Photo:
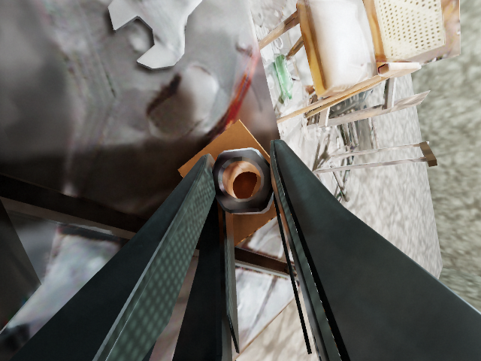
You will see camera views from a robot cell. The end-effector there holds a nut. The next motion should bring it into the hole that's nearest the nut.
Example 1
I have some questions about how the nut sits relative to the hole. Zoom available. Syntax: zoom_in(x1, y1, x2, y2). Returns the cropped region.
zoom_in(150, 90, 340, 280)
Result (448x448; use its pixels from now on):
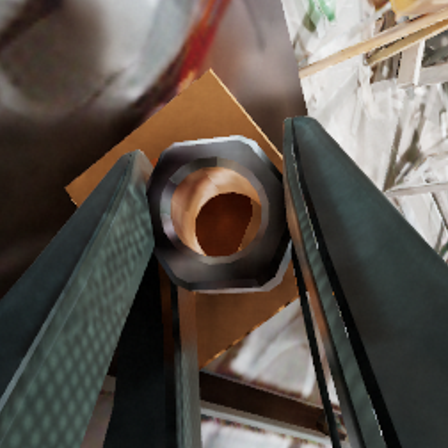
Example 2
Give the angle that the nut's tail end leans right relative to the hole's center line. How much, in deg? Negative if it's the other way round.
-0.9
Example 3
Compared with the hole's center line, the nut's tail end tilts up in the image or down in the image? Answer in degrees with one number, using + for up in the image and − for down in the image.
+7.2
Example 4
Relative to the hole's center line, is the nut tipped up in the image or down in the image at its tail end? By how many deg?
Up, 7.2 degrees
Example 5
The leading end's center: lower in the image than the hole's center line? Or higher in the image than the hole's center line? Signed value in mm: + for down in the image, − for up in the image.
+4
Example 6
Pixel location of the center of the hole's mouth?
(187, 213)
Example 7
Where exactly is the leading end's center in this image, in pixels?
(232, 229)
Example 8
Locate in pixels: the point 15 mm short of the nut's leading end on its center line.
(214, 209)
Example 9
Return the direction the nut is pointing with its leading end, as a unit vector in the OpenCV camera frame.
[0.21, 0.22, 0.95]
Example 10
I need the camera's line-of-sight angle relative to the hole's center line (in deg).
15.9 degrees
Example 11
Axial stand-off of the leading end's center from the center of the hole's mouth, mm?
7 mm
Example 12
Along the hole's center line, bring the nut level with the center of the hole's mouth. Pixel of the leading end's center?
(238, 232)
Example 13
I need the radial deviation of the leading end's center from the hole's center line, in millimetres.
11 mm
